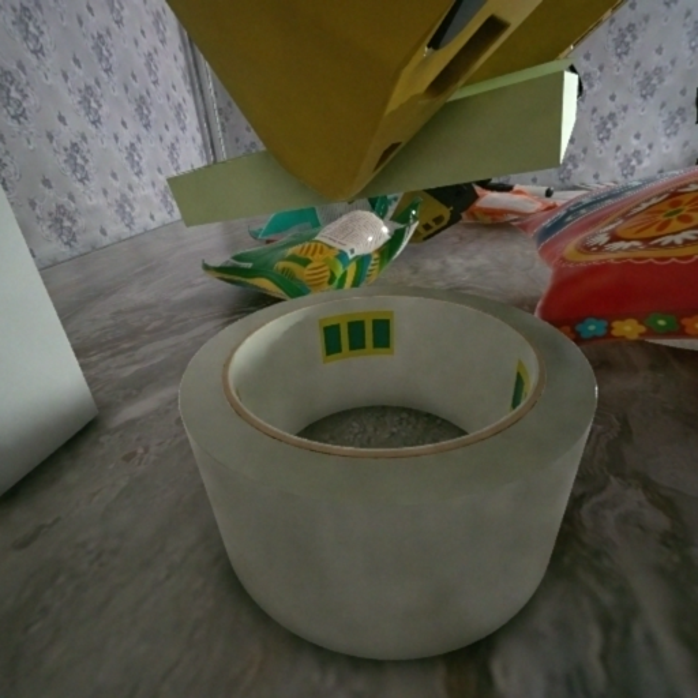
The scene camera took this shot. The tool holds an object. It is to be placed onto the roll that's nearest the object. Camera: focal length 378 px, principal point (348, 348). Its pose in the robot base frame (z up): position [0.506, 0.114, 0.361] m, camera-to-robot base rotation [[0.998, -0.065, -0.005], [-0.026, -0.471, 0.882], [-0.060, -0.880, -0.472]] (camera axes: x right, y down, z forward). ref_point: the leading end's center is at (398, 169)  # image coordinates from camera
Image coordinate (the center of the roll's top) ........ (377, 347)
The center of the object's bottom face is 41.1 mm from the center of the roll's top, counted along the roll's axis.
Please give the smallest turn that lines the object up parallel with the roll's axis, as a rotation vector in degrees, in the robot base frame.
[-1, 9, 0]
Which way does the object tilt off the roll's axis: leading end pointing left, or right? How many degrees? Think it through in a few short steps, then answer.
Leading end at (398, 169)
10 mm back along its center line: (391, 124)
If it were straight, that would be at (398, 122)
The difference has a component of 6.7 px left
At about 4.23 px/mm, that's 6.7 / 4.23 = 1.6 mm
Its top leans asin(1.6 / 10) = 9° that way, so its leading end points right
Final answer: 9° right
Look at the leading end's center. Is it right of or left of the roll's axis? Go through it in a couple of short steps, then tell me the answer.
Leading end at (398, 169), roll at (377, 347)
Gap along the axis ≈ 41.1 mm
Pushed straight on, it lands at (397, 319)
Its miss has a component of 20.2 px right
Scale that way ≈ 3.55 px/mm
Offset = 20.2 / 3.55 = 5.7 mm
Final answer: Right
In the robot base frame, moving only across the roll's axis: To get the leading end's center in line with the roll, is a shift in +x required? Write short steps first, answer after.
Move right ≈ -5.7 mm, along [0.99, -0.11, 0.00]
Move away from the camera ≈ -17.8 mm, along [0.11, 0.99, 0.00]
x: -5.7 × 0.99 + -17.8 × 0.11 = -7.6 mm
Final answer: No
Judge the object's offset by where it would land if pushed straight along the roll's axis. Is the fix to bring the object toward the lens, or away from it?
Toward the lens, 17.8 mm.
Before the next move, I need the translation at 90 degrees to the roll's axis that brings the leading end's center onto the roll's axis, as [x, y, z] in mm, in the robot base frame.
[-7.7, -17.1, 0.0]
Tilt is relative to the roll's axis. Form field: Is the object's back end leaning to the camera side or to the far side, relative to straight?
The back end leans 2° to the camera side.
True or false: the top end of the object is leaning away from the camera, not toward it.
False
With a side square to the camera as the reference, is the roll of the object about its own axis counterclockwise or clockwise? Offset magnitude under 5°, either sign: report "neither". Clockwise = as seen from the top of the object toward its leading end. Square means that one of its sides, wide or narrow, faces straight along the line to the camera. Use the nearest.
Clockwise
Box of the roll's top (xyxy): [177, 285, 597, 502]
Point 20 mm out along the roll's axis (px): (375, 273)
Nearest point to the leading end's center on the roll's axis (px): (373, 175)
